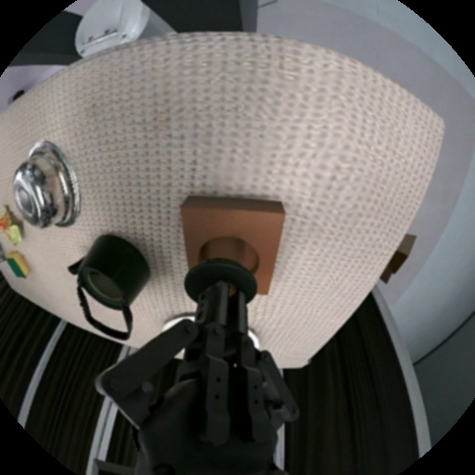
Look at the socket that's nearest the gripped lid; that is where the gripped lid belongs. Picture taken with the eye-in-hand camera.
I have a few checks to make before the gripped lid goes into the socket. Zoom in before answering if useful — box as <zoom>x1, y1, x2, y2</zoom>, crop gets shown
<zoom>180, 180, 300, 300</zoom>
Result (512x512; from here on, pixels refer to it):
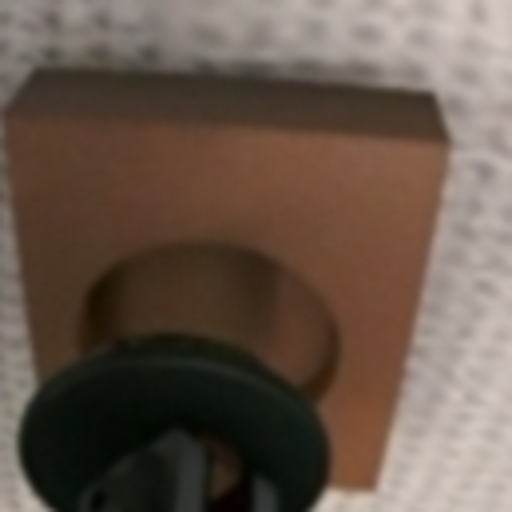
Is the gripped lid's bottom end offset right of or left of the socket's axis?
Left
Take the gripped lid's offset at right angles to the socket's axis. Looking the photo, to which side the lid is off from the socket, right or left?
Left
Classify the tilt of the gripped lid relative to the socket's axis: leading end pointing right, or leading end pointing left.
Left
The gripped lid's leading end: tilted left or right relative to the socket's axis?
Left
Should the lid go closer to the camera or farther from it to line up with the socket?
Farther
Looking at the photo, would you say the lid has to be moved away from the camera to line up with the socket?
Yes
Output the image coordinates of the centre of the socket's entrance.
(206, 351)
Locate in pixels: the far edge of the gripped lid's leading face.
(165, 497)
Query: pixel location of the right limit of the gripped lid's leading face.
(296, 437)
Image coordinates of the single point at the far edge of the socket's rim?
(191, 438)
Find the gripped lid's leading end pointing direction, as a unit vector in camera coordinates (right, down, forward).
[0.00, -0.57, 0.82]
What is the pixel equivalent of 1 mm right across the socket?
4.4
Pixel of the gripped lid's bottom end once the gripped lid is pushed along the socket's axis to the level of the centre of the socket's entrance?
(193, 329)
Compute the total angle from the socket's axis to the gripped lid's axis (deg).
4°
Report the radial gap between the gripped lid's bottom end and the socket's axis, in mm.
6.9 mm
